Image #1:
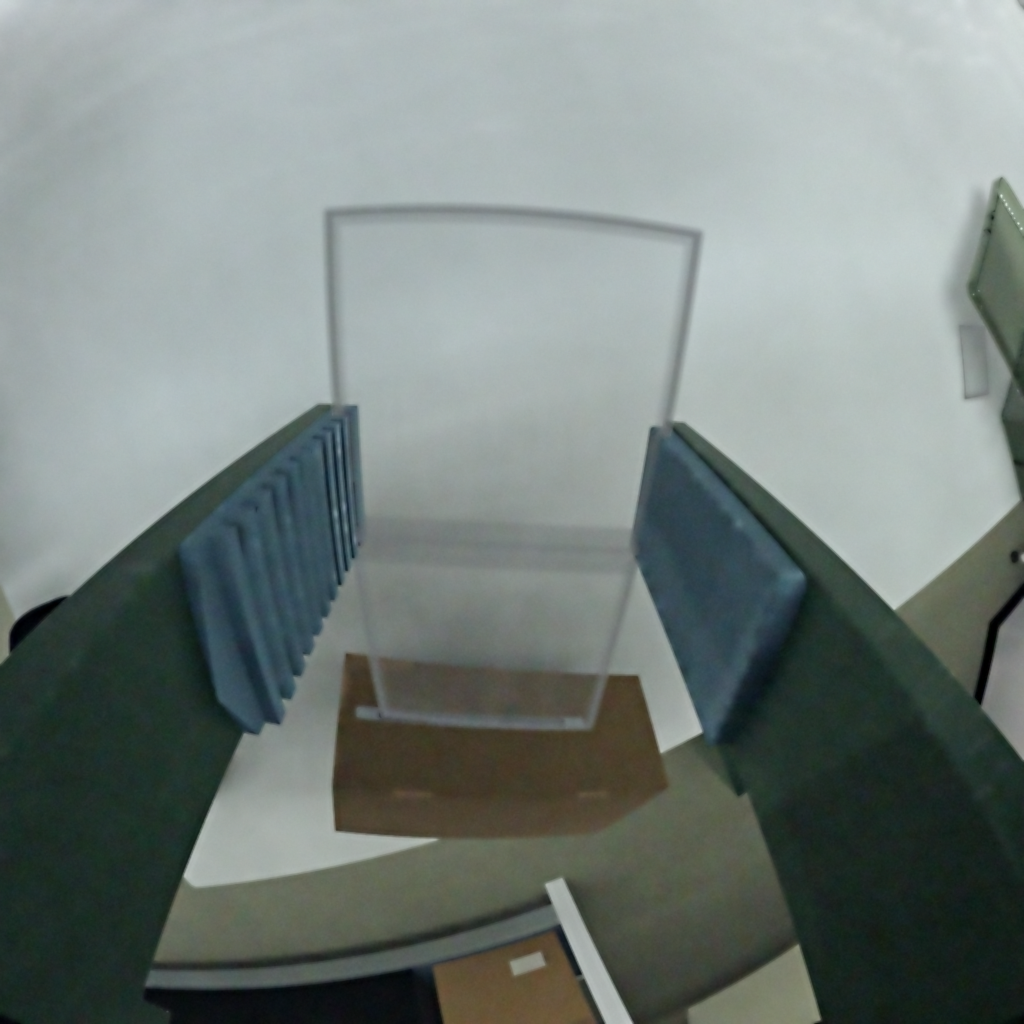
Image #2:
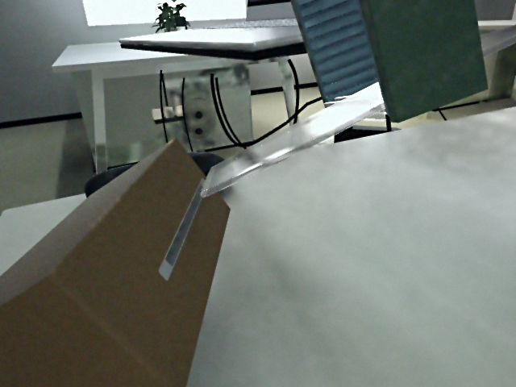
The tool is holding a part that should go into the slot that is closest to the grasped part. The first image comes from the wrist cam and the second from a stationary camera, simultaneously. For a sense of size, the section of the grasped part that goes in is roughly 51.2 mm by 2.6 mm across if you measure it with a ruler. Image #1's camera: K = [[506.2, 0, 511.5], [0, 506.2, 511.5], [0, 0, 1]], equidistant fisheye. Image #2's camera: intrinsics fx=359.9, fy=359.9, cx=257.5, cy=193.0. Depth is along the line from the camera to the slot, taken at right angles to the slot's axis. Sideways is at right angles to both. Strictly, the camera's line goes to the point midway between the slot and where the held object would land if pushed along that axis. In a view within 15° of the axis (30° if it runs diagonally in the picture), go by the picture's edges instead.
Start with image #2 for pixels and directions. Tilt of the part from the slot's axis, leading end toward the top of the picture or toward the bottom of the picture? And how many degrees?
up, 5 deg
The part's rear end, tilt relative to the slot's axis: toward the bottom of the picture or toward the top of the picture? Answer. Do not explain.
down
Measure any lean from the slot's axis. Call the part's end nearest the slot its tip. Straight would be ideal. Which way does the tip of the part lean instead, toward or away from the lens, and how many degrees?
Toward the lens, 14°
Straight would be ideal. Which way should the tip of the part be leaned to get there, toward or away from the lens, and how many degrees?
Away from the lens, 14°
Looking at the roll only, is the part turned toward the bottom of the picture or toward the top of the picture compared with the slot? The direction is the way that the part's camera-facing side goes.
up
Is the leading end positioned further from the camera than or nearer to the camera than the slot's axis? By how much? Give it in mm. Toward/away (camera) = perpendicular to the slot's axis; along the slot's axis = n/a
nearer, 1.3 mm
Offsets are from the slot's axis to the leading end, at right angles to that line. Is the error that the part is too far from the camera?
No
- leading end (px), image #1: (486, 725)
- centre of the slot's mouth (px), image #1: (475, 721)
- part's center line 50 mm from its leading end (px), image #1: (494, 563)
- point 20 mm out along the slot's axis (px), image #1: (494, 685)
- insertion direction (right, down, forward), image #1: [-0.28, 0.74, 0.61]
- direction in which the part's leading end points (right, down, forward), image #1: [-0.06, 0.85, 0.53]
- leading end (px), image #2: (206, 180)
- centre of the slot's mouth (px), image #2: (188, 217)
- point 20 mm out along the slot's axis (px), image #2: (236, 189)
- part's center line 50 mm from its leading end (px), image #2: (344, 111)
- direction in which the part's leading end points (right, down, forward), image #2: [-0.90, 0.45, 0.02]
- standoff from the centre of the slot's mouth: 13.3 mm
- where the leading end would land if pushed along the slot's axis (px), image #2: (175, 199)
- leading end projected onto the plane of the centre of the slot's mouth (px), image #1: (474, 746)
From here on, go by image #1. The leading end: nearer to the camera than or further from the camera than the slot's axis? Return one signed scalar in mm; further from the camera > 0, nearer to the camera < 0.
-7.1
